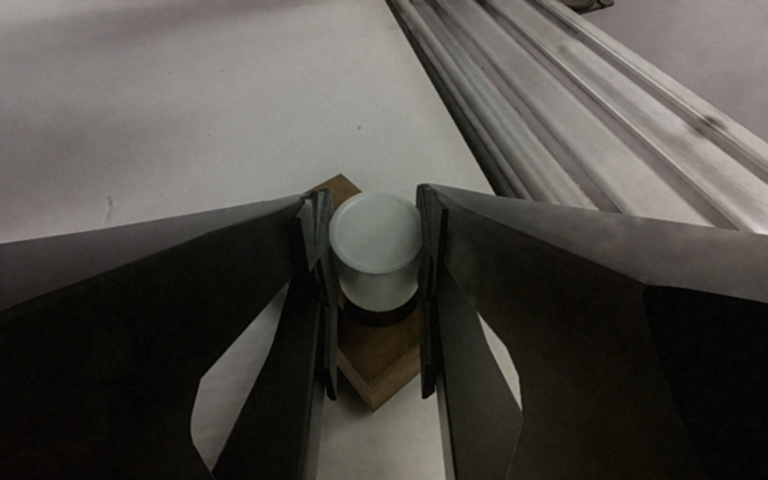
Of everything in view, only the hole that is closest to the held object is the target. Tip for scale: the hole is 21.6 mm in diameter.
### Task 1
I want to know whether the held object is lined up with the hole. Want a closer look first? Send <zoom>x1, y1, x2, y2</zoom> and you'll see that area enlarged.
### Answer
<zoom>290, 130, 500, 340</zoom>
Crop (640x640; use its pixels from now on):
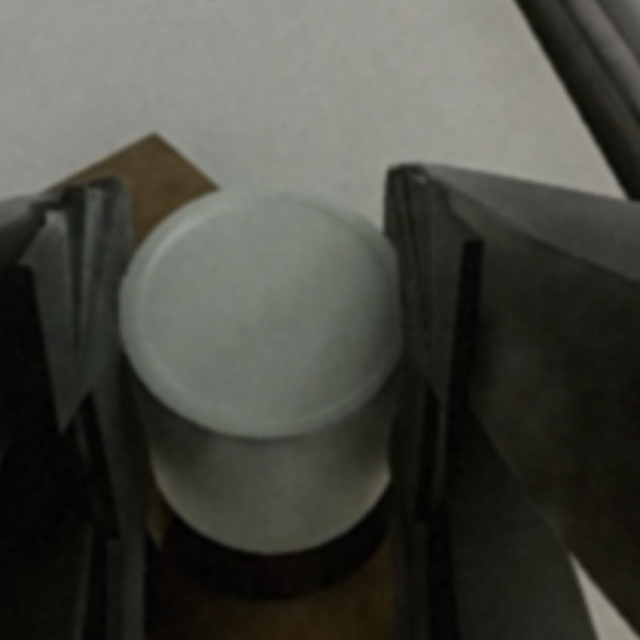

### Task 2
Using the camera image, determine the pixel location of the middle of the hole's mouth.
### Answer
(270, 483)

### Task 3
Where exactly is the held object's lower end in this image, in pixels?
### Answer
(273, 434)

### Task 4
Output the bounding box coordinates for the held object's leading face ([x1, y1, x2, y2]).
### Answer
[148, 325, 396, 553]

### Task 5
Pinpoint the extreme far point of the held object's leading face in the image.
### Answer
(265, 325)

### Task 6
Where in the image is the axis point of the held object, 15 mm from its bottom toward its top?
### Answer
(267, 345)

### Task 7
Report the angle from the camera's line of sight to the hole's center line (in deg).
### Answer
32

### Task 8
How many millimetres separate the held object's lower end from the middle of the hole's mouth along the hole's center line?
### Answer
6.9 mm

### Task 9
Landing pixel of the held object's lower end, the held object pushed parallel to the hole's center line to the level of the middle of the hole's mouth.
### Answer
(276, 480)

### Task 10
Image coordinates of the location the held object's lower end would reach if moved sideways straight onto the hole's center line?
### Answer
(266, 436)

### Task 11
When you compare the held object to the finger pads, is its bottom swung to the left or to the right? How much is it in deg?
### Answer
1° right

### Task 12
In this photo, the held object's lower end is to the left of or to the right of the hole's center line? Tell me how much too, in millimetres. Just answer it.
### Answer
0.5 mm right

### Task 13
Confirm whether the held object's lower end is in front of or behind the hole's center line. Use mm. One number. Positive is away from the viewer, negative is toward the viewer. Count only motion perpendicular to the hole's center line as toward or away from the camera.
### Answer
0.2

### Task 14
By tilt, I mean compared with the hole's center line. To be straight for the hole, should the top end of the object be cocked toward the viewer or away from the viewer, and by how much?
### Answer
Away from the viewer, 11°

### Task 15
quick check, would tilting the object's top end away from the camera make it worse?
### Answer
no

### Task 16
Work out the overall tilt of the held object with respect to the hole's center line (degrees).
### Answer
11
